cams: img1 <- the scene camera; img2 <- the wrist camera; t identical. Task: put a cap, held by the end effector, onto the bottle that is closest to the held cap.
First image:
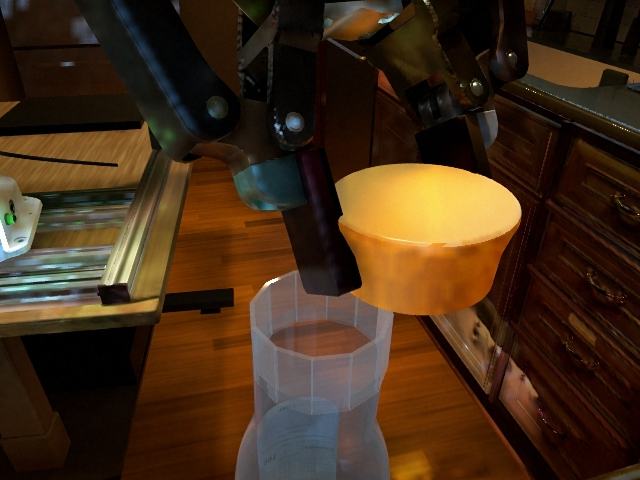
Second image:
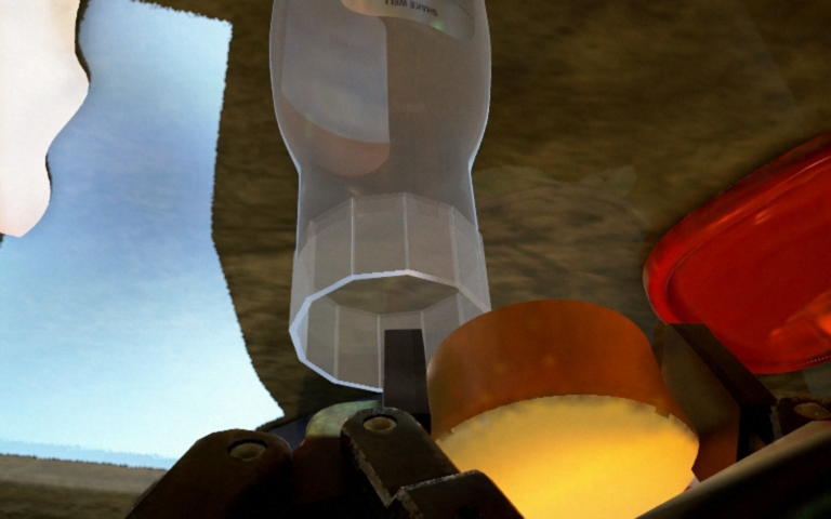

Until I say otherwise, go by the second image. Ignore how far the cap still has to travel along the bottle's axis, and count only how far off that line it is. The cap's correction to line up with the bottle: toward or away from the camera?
Toward
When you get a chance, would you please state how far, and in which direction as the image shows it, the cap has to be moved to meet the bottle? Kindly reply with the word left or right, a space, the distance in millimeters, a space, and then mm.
left 28.2 mm
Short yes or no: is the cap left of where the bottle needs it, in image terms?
No
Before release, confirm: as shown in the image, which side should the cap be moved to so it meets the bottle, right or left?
Left
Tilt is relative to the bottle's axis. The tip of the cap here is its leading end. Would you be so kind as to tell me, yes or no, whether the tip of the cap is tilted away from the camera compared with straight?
Yes
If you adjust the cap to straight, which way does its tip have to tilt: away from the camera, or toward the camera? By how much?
Toward the camera, 3 degrees
